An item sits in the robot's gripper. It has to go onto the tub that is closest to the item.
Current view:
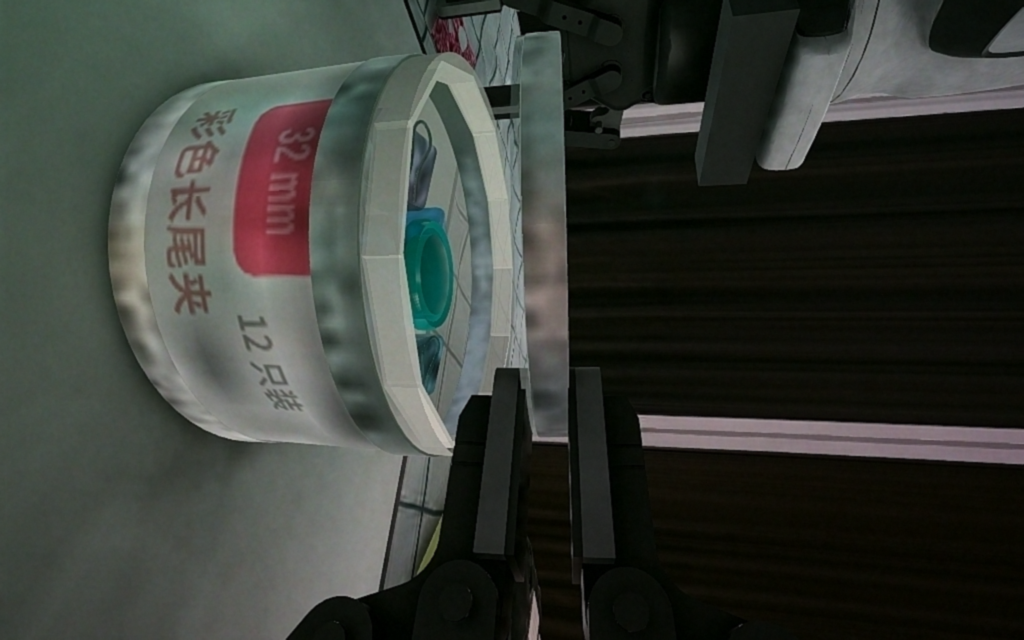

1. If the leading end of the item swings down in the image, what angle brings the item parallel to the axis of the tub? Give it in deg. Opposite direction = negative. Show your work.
Leading end at (529, 247)
10 mm back along its center line: (566, 246)
If it were straight, that would be at (566, 246)
The difference has a component of 0.4 px up in the image
At about 3.69 px/mm, that's 0.4 / 3.69 = 0.1 mm
Its tail end leans asin(0.1 / 10) = 1° that way, so its leading end points down in the image
So: -1
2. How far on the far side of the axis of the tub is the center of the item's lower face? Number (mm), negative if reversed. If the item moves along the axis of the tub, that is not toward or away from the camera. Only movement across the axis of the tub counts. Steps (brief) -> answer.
Leading end at (529, 247), tub at (477, 265)
Gap along the axis ≈ 12.8 mm
Pushed straight on, it lands at (485, 249)
Its miss has a component of 7.9 px farther from the camera
Scale that way ≈ 0.94 px/mm
Offset = 7.9 / 0.94 = 8.4 mm
So: 8.4
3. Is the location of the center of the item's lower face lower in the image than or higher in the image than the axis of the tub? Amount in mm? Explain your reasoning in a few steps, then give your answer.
Leading end at (529, 247), tub at (477, 265)
Gap along the axis ≈ 12.8 mm
Pushed straight on, it lands at (485, 249)
Its miss has a component of 16.2 px up in the image
Scale that way ≈ 3.67 px/mm
Offset = 16.2 / 3.67 = 4.4 mm
So: Higher, 4.4 mm
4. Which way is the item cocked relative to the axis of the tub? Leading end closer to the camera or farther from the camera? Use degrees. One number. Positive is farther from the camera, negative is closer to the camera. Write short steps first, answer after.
If it were straight, the item would be seen about 81° from end-on
It's seen about 87° from end-on
Its tail end leans 87 - 81 = 6° farther from the camera, so its leading end points closer to the camera
So: -6
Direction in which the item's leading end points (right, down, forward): [-0.99, 0.02, 0.10]
